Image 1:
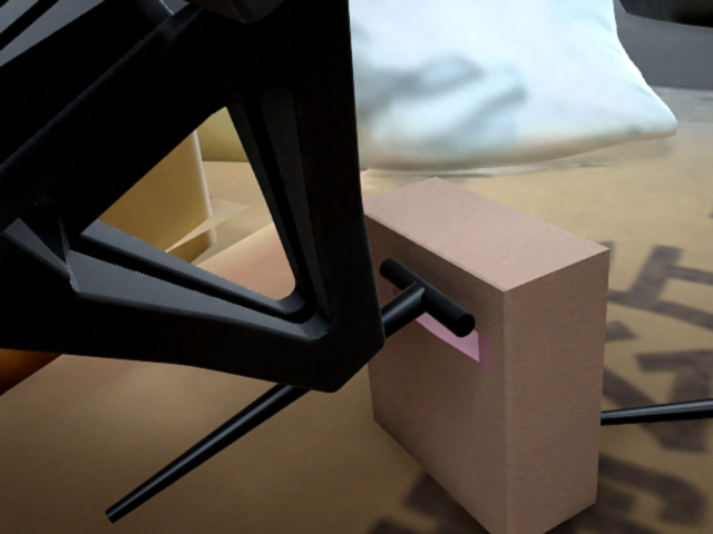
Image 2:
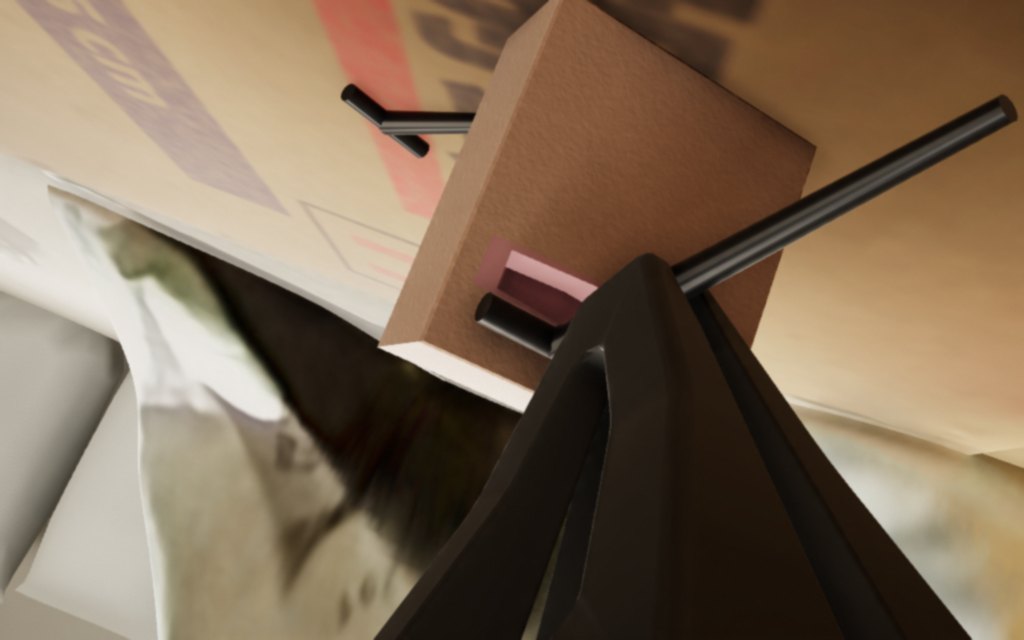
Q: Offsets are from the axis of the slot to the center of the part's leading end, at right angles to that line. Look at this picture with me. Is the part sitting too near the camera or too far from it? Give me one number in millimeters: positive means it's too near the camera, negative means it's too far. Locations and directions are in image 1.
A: +7.9 mm

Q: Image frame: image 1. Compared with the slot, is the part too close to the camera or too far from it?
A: Too close

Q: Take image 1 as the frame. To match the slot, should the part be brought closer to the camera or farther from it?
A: Farther

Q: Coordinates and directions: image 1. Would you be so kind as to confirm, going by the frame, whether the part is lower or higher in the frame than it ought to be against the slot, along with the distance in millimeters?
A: Higher, 5.2 mm

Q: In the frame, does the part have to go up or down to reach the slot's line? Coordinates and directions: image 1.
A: It has to go down in the frame.

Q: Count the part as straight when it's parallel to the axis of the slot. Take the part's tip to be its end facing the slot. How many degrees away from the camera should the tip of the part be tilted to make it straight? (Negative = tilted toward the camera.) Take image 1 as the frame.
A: 14°

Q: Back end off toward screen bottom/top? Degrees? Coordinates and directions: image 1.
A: Toward screen bottom, 14°
